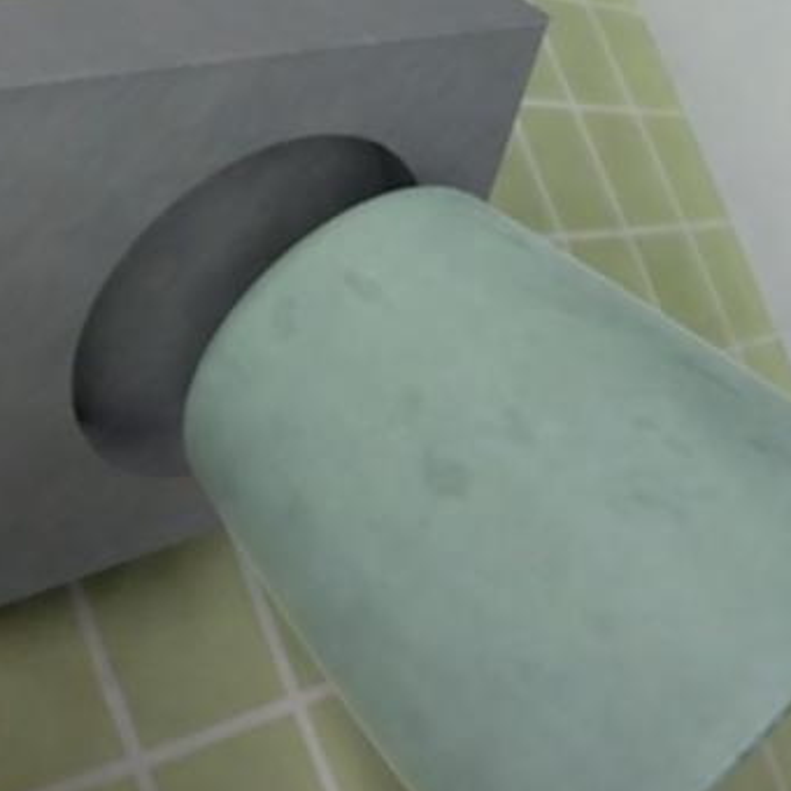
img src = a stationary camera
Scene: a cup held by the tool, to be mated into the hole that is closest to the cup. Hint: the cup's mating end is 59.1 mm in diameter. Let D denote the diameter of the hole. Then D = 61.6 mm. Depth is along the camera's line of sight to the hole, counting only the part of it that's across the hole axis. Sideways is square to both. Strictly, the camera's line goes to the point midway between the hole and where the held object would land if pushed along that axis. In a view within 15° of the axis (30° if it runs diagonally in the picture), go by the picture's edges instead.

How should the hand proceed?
Swing the cup's rear end 5° closer to the camera, pivoting on its leading end. Shift the cup 5.9 mm left and 6.0 mm closer to the camera. Then push it straight in.
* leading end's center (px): [332, 333]
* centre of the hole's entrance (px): [260, 318]
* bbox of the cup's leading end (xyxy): [178, 181, 469, 469]
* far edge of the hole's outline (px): [338, 394]
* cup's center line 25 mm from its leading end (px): [447, 447]
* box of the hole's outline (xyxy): [71, 134, 425, 477]
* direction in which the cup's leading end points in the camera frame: [-0.68, -0.54, 0.50]
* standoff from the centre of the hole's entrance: 6.6 mm
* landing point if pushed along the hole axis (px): [306, 307]
